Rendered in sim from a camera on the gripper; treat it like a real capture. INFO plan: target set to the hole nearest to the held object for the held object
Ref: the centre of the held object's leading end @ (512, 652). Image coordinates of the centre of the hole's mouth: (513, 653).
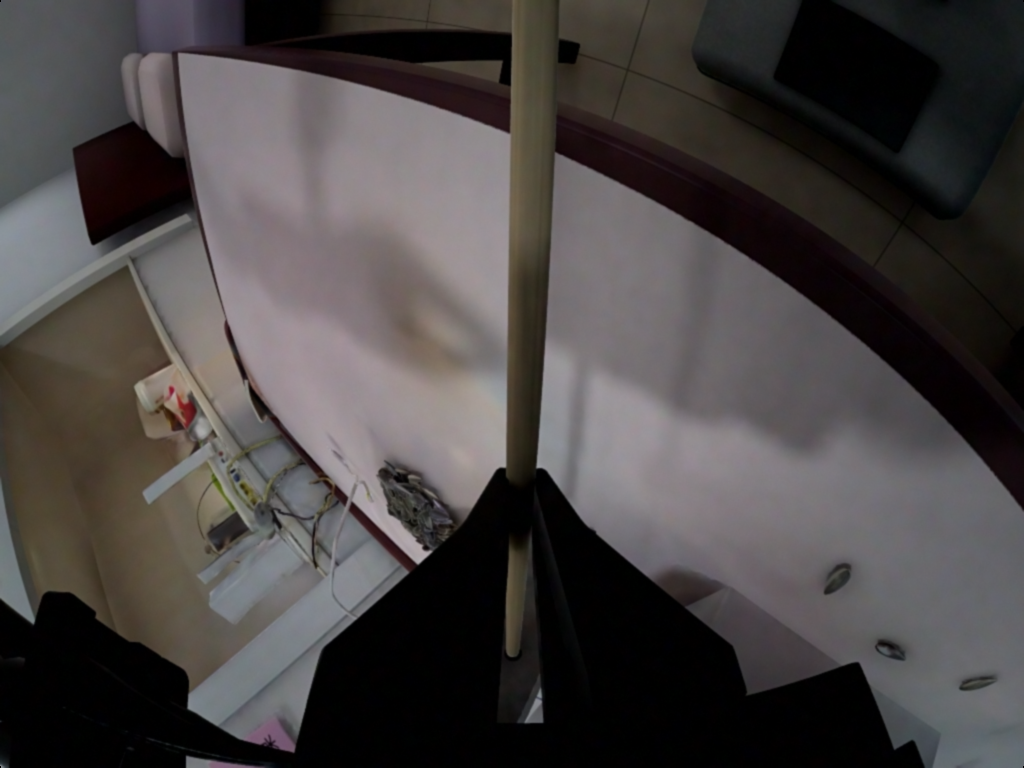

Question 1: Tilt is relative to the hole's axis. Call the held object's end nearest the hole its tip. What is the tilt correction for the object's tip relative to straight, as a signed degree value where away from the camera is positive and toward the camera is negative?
+4°
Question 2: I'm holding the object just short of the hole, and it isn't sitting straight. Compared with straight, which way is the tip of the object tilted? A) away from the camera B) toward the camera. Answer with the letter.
B
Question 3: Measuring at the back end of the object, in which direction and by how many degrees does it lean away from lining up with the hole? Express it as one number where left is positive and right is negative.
-5°
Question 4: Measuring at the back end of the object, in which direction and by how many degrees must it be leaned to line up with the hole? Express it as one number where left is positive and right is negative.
+5°
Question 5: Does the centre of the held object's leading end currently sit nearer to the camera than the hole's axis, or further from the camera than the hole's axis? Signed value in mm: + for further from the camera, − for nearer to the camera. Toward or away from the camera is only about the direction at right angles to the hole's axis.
-3.2
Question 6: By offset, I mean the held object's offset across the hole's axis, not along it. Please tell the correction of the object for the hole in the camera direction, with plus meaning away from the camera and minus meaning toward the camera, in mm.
+3.2 mm
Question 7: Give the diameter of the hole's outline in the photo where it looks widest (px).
16
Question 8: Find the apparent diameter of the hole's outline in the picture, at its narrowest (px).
14
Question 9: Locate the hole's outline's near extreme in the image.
(514, 660)
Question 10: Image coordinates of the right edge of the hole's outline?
(521, 651)
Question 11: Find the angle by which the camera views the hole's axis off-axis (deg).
17
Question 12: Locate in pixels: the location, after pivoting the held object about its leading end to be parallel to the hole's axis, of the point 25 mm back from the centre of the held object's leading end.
(509, 635)
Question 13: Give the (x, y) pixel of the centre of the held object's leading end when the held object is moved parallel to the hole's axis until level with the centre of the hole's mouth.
(514, 659)
